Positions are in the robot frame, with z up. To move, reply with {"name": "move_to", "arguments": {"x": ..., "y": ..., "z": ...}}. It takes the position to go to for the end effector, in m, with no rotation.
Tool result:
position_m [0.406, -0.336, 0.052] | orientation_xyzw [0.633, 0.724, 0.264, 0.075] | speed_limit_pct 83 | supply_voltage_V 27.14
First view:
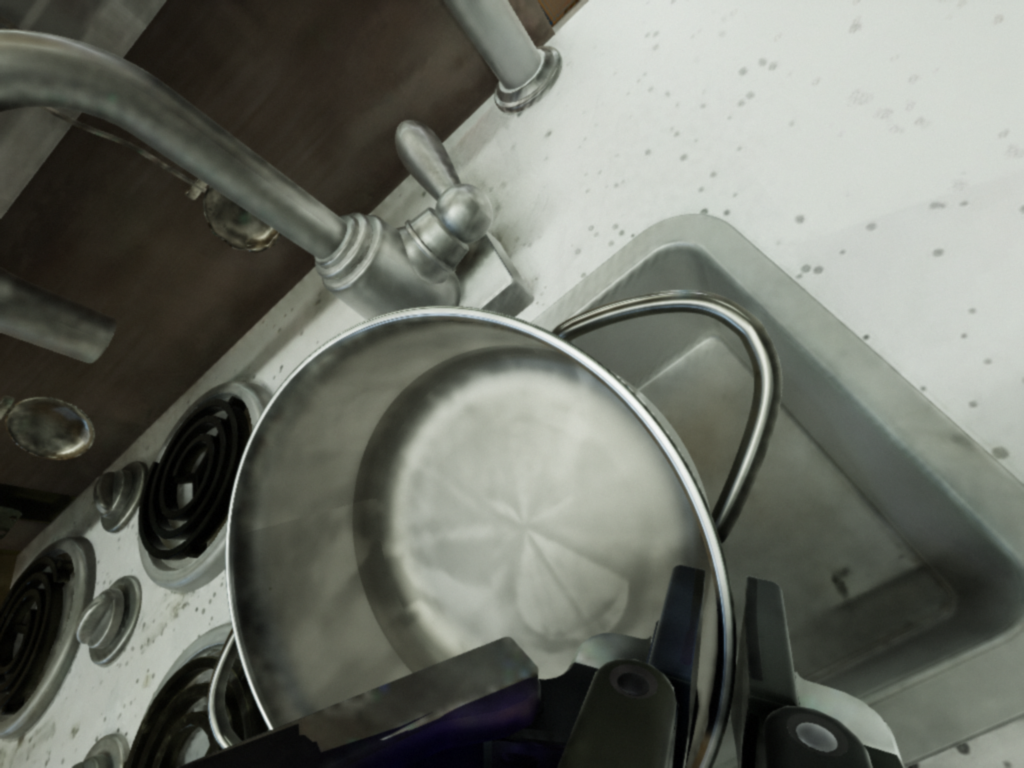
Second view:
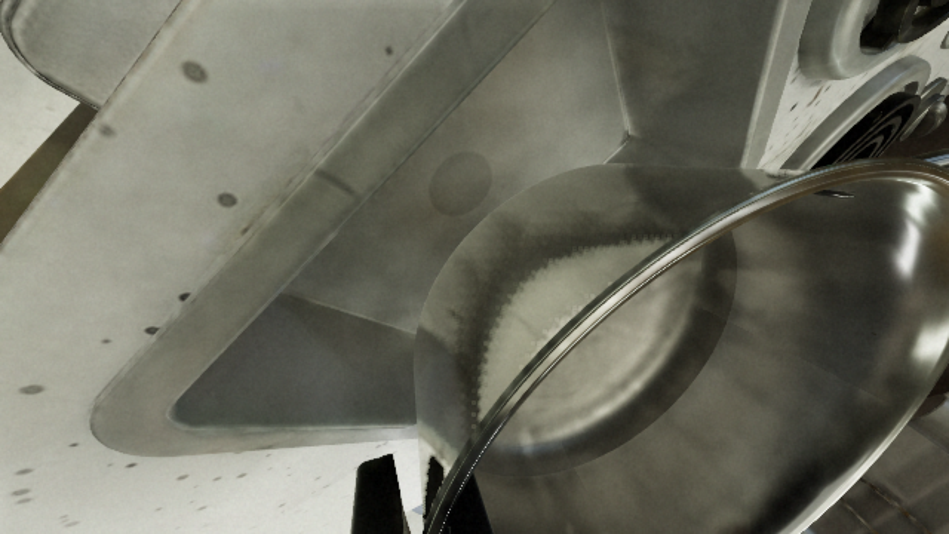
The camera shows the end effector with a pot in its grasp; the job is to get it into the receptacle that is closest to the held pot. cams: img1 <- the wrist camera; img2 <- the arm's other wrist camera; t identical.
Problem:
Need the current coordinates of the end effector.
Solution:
[0.406, -0.336, 0.052]

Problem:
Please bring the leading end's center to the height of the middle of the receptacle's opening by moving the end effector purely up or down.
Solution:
{"name": "move_to", "arguments": {"x": 0.406, "y": -0.336, "z": 0.026}}
